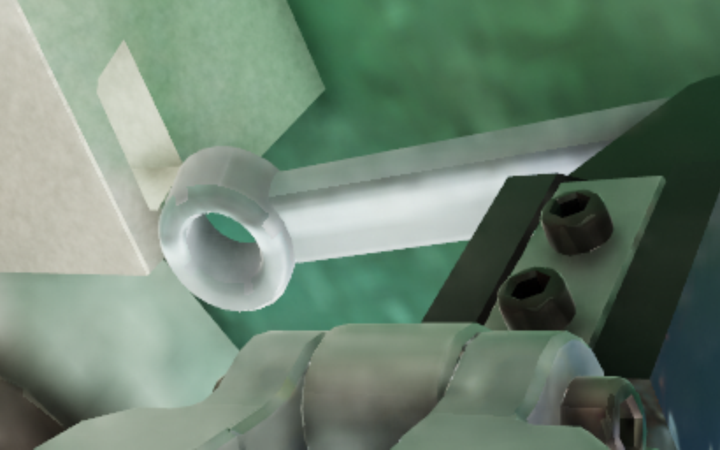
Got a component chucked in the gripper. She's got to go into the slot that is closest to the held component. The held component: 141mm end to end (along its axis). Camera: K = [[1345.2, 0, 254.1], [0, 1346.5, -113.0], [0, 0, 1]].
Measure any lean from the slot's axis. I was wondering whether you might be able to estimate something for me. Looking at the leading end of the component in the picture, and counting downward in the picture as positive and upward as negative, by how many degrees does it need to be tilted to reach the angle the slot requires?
-7°

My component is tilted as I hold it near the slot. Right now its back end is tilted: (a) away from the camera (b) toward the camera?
a

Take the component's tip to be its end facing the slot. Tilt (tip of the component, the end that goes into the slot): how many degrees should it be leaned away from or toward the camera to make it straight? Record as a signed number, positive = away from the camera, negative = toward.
11°
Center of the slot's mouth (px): [138, 126]
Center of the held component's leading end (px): [171, 242]
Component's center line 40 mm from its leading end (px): [453, 199]
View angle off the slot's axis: 44°
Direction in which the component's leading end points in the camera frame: [-0.85, 0.25, 0.47]
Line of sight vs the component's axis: 56°
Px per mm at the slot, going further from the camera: 5.5
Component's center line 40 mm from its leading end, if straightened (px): [426, 243]
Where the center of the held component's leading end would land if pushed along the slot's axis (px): [159, 242]
